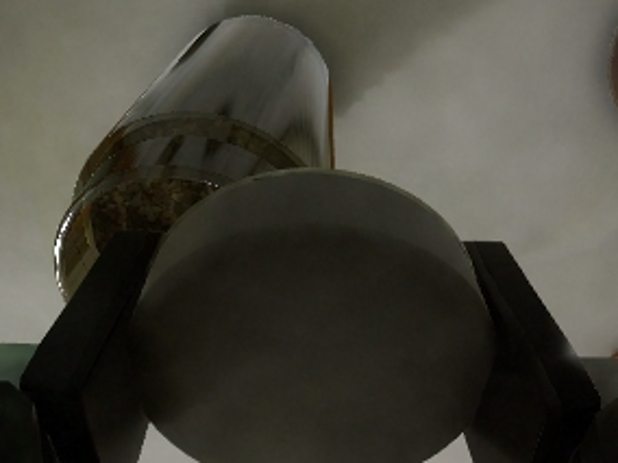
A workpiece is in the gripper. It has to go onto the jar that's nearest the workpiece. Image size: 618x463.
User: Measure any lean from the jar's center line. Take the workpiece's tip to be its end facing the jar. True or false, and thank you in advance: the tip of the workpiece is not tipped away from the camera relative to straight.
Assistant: False
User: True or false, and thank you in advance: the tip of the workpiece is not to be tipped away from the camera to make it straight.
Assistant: True
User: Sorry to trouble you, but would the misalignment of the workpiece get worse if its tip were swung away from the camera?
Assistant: Yes
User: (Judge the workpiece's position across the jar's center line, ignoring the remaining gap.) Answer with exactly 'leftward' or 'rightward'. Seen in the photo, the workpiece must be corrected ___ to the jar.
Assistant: leftward
